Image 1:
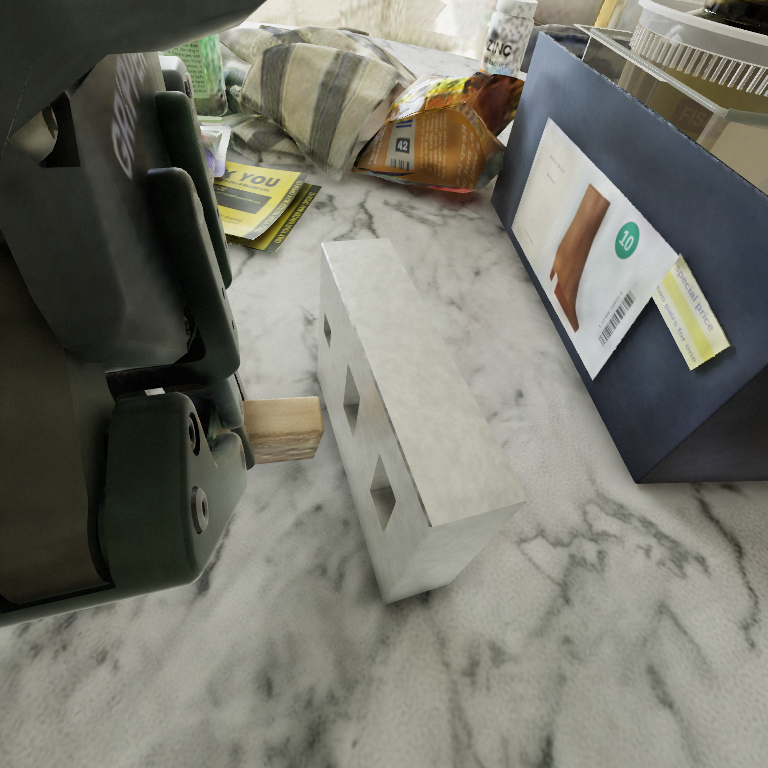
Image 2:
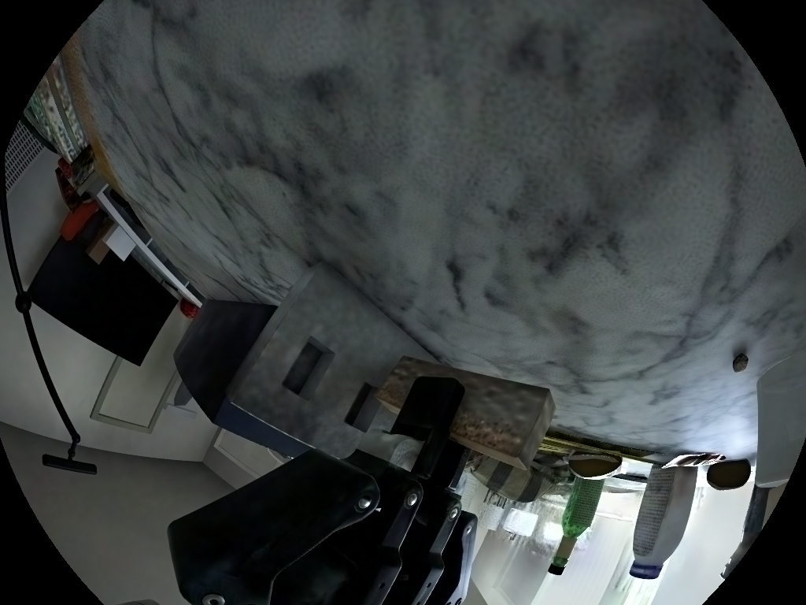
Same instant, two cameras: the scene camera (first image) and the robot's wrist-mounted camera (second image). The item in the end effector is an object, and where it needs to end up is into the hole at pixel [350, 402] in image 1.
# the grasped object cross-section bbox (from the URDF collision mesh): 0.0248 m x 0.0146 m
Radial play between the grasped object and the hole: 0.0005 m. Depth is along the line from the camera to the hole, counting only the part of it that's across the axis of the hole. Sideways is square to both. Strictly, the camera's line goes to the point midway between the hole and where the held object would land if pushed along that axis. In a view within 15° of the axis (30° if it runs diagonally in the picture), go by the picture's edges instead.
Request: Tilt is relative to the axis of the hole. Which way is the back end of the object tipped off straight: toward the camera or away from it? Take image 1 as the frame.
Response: The back end is tipped toward the camera.

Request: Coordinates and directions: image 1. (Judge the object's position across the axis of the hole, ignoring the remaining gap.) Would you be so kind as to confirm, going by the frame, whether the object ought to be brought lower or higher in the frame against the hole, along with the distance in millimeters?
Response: Higher, 7 mm

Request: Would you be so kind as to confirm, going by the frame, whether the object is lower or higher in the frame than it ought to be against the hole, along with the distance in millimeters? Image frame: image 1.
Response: Lower, 7 mm

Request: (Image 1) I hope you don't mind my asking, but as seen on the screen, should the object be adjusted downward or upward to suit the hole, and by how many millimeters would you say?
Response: Upward, 7 mm

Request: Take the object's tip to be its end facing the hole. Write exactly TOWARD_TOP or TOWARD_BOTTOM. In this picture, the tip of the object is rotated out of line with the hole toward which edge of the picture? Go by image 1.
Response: TOWARD_BOTTOM

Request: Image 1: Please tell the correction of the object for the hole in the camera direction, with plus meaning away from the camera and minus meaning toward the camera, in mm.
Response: -14 mm

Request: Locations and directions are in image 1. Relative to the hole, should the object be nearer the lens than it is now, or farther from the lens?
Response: Nearer

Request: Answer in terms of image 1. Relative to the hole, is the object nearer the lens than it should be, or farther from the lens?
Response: Farther
